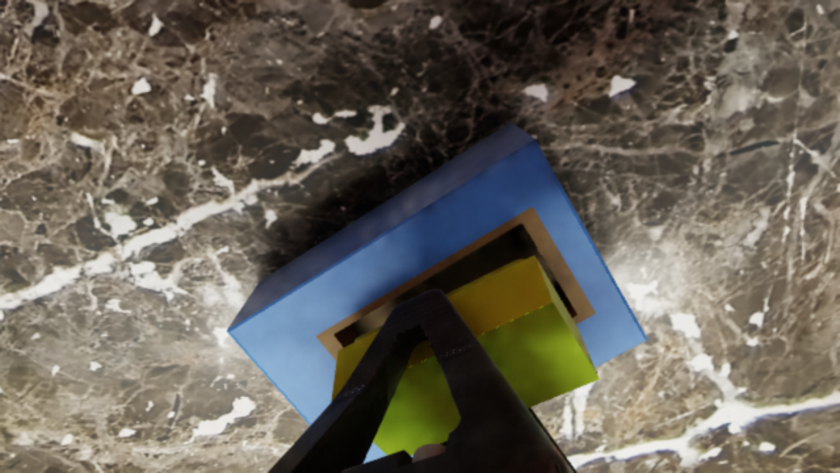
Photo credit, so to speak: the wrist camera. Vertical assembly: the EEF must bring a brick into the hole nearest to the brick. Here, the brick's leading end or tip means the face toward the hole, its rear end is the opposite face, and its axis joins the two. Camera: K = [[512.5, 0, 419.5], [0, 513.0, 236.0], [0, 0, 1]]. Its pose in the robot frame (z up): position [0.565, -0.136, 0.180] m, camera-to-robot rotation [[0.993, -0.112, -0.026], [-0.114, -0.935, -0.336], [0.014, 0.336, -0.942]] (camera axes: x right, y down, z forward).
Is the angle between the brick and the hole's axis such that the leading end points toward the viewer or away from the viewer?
toward
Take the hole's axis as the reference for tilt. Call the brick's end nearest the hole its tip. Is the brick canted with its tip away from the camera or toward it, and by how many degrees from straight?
Tip toward the camera, 14°
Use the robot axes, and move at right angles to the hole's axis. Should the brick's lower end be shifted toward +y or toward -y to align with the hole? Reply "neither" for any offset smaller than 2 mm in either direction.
-y
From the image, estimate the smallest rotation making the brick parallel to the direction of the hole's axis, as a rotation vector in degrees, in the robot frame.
[-14, 0, 0]
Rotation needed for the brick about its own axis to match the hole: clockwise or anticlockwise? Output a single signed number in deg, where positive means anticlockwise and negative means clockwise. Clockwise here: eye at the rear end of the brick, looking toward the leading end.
1
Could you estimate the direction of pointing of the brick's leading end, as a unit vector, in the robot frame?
[0.00, 0.23, -0.97]
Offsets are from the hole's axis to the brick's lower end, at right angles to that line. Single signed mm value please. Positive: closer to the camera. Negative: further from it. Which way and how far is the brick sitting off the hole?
3.2
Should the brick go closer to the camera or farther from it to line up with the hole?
Farther
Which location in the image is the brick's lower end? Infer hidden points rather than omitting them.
(455, 328)
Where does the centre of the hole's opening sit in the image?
(455, 324)
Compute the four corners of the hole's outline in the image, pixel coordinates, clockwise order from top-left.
(333, 334), (522, 222), (578, 314), (396, 413)
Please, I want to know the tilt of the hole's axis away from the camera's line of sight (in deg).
30°
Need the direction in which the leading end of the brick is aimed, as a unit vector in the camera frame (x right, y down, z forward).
[-0.04, -0.55, 0.84]
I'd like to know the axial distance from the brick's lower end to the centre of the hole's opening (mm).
7.5 mm
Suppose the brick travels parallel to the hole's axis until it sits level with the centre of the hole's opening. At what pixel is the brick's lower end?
(453, 316)
